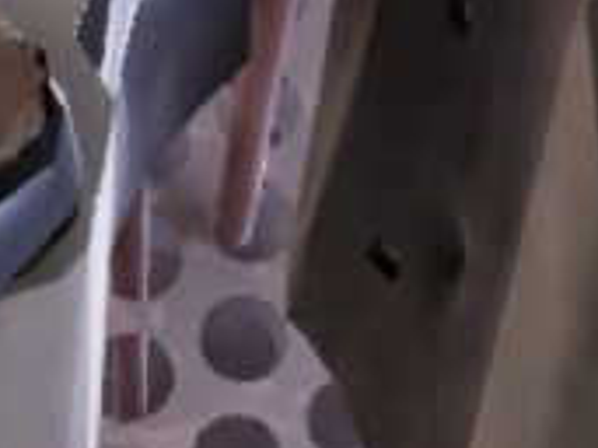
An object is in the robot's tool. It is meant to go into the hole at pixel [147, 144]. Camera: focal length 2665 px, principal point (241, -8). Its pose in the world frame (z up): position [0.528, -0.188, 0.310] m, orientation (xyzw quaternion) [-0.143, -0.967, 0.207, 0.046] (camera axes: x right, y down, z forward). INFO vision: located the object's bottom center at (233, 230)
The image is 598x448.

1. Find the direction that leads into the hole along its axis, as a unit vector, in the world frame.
[0.00, 0.00, -1.00]
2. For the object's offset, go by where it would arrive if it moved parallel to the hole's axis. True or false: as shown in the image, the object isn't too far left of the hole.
True
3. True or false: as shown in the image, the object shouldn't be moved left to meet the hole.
False
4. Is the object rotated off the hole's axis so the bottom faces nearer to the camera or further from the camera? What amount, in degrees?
Further, 7°
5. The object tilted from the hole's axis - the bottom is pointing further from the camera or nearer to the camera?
Further
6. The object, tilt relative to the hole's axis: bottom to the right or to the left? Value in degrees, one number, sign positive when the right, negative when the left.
-1
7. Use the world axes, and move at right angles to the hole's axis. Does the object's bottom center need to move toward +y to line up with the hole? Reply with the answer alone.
No
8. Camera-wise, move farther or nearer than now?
Farther
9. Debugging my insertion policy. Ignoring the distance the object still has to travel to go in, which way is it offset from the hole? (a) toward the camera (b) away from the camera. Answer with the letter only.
a
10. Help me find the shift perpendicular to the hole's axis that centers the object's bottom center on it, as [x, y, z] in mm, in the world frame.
[4.6, -11.1, 0.0]
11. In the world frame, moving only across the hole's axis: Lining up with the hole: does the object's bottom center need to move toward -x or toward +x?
+x
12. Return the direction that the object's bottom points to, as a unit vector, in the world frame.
[-0.03, -0.12, -0.99]
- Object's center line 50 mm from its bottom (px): (256, 76)
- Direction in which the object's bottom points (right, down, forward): [-0.04, 0.30, 0.95]
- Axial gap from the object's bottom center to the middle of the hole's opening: 3.2 mm
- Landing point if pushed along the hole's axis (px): (232, 242)
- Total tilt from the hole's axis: 7°
